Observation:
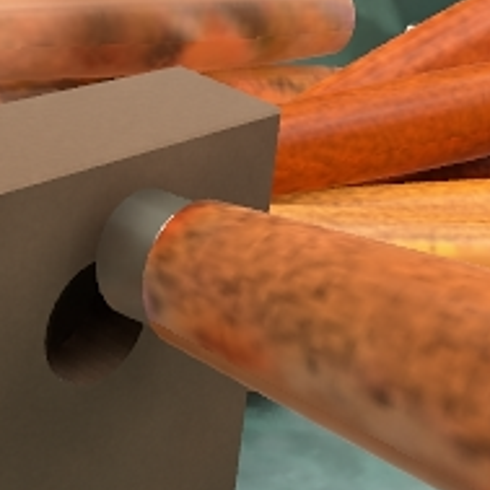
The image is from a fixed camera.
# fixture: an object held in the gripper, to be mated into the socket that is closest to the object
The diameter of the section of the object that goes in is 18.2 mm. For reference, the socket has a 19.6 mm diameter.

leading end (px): x=135, y=250
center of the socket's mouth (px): x=99, y=322
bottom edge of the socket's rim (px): x=67, y=383
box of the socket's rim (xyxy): [44, 256, 148, 385]
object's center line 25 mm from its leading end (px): x=276, y=305
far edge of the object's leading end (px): x=170, y=272
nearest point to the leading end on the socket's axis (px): x=107, y=328
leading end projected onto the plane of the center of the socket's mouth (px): x=126, y=245
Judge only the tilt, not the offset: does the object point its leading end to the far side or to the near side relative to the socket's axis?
far side
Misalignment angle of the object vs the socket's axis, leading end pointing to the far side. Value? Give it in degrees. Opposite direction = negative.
4
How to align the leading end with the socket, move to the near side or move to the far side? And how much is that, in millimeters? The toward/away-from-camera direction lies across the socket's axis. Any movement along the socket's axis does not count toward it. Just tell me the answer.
2 mm to the far side
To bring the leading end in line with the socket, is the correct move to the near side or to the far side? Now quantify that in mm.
2 mm to the far side
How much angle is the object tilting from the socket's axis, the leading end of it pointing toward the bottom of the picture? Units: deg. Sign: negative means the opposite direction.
5
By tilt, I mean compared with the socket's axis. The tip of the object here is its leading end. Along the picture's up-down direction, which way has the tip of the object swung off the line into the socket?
Downward
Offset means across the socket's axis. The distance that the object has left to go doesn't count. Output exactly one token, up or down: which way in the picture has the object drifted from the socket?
up
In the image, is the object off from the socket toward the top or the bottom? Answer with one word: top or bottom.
top
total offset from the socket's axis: 12 mm
